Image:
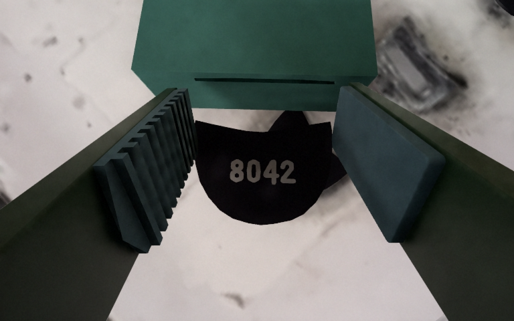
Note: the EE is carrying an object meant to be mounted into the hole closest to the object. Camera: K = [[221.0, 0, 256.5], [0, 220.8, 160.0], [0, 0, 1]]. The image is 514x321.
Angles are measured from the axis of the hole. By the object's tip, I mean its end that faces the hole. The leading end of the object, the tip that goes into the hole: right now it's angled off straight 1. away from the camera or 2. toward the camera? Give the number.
2

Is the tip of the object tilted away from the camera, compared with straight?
No

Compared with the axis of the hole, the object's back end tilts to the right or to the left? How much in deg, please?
0.2 degrees right

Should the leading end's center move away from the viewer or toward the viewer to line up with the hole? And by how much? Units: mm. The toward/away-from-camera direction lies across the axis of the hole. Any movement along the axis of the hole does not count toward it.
4 mm toward

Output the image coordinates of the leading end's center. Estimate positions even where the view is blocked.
(262, 120)

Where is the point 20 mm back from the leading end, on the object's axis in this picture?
(261, 171)

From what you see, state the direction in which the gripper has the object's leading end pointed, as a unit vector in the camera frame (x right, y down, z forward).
[0.03, -1.00, 0.07]

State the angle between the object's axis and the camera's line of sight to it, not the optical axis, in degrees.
75.6

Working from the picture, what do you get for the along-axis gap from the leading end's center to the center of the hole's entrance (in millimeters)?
14

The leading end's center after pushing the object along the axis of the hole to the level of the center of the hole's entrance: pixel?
(263, 86)

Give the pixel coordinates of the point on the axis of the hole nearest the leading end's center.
(263, 115)
